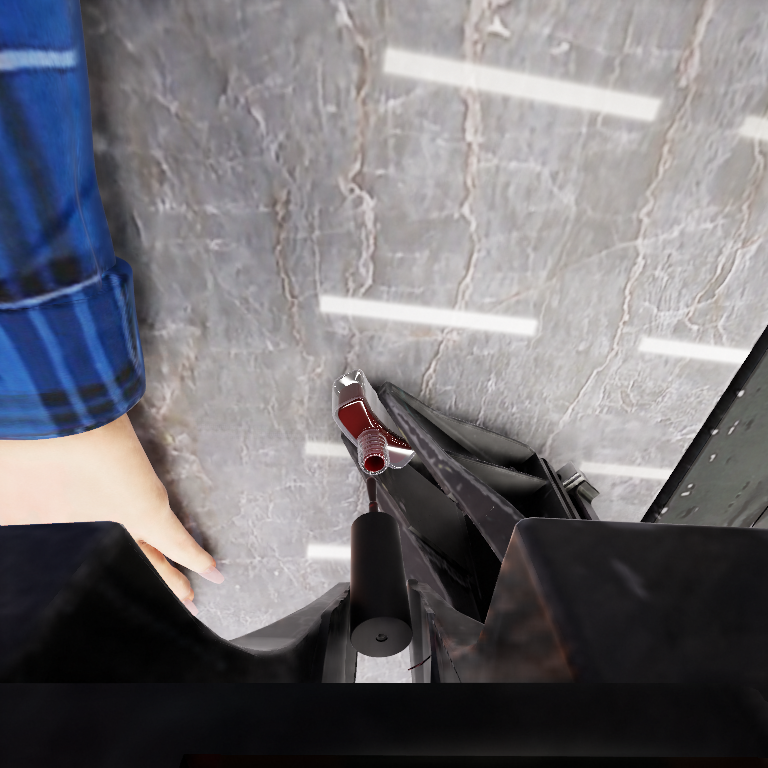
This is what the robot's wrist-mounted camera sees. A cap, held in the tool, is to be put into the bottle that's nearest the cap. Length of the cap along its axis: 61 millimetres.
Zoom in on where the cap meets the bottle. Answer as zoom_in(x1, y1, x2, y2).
zoom_in(310, 410, 450, 550)
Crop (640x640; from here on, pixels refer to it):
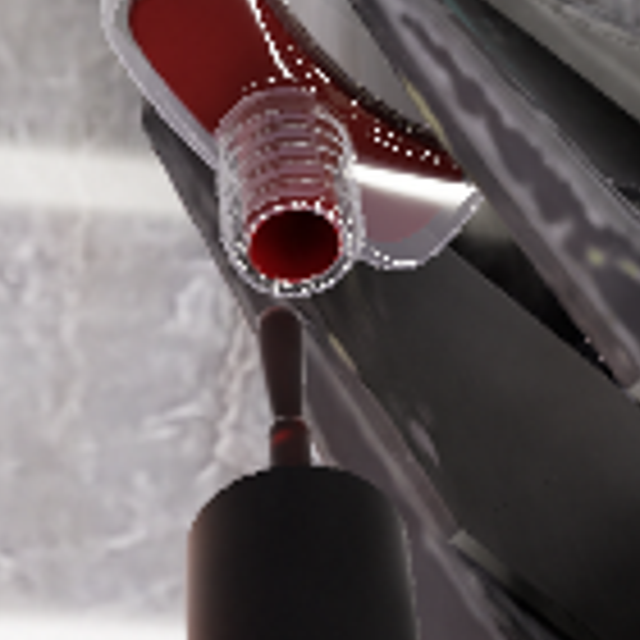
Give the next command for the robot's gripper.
Swing the cap's tail end 5° away from the camera, pivoting on its leading end. Shift the cap 2 mm right. Then push it straight in.
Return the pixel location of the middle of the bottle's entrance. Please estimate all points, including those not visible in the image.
x=294, y=246
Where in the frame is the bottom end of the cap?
x=279, y=320
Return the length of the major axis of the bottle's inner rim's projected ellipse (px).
89 px
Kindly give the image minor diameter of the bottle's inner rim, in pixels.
69 px
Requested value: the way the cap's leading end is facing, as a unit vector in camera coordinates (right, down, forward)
[-0.06, -0.43, 0.90]
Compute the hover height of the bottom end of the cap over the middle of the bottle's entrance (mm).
9 mm
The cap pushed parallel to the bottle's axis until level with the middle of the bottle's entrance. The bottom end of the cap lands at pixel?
x=275, y=247
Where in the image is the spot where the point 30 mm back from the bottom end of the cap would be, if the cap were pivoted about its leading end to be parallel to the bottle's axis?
x=298, y=632
